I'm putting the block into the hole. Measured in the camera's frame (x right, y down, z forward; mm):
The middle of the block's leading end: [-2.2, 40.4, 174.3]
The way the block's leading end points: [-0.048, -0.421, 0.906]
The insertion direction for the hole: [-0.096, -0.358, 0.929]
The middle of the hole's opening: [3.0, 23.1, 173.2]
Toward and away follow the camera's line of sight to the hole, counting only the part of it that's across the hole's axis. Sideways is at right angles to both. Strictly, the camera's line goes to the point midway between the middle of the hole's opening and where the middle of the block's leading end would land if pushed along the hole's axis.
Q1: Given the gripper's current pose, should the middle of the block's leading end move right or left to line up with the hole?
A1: Right
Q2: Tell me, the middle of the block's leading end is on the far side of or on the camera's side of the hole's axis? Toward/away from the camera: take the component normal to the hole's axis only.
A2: Far side
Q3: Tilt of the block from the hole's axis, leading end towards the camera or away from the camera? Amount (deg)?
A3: Towards, 3 degrees
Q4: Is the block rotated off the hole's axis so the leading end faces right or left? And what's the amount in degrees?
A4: Right, 3 degrees
